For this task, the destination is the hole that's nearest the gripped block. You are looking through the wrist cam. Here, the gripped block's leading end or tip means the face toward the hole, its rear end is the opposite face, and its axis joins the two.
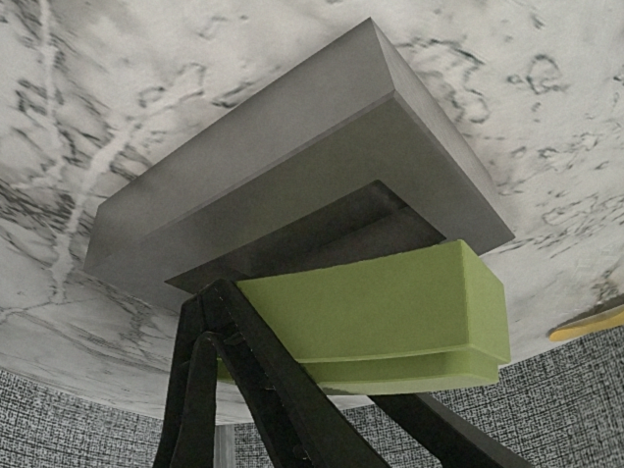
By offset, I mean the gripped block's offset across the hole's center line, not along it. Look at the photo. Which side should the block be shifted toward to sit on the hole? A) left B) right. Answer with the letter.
A
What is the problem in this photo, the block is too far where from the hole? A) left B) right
B
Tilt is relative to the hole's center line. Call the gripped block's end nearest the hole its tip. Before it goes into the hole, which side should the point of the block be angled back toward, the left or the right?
It should be angled back toward the left.
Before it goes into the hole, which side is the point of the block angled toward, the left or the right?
It's angled toward the right.
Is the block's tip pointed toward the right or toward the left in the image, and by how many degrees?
Toward the right, 9°
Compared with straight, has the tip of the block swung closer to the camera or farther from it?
closer
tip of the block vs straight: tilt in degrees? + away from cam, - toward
-6°
